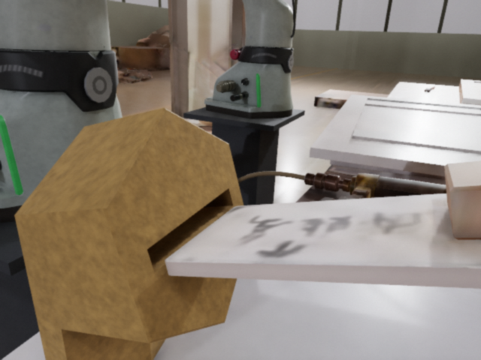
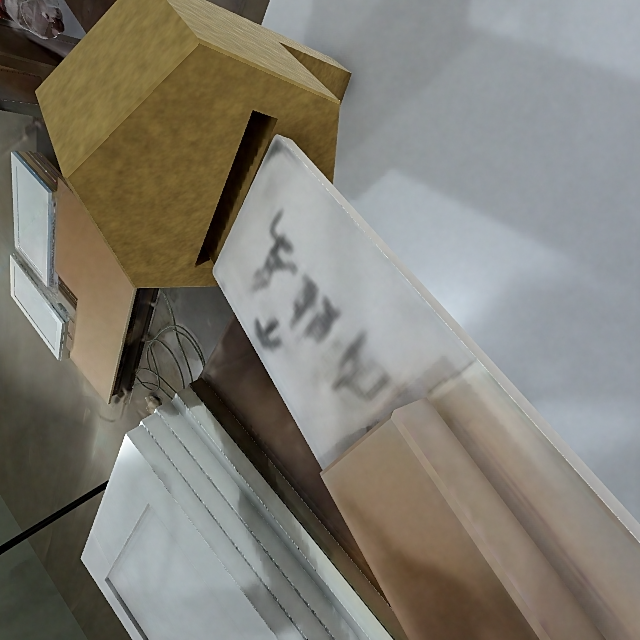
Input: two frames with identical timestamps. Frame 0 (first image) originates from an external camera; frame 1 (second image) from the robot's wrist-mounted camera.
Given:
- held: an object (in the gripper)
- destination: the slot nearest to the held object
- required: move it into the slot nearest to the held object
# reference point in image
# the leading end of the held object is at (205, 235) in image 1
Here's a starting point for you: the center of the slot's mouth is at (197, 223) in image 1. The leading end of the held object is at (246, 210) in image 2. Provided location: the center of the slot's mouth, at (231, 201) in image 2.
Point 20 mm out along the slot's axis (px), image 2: (254, 239)
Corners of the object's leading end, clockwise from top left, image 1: (161, 261), (234, 206), (237, 216), (165, 275)
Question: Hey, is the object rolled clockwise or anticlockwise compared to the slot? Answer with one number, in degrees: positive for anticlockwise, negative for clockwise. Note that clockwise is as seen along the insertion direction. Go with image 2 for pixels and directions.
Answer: -3
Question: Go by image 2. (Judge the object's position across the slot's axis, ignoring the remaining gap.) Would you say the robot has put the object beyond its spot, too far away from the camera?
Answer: Yes
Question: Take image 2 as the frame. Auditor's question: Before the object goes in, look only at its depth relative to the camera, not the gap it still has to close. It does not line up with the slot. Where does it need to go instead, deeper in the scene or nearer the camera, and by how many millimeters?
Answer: Nearer the camera, 4.3 mm
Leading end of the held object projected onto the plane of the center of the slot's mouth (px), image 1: (200, 235)
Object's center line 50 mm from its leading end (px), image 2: (315, 313)
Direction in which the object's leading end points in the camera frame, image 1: [-0.88, 0.08, 0.46]
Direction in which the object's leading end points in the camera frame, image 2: [-0.50, -0.74, 0.44]
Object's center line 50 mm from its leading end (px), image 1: (324, 233)
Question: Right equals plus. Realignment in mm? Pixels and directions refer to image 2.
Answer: -2.8 mm
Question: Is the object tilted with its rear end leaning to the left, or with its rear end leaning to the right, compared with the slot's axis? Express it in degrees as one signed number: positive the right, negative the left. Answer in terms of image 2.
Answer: 1
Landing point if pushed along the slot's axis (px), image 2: (242, 205)
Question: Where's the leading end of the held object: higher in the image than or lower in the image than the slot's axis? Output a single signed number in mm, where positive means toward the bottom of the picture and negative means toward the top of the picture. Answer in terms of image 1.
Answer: 4.9
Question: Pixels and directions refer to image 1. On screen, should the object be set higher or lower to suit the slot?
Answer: higher
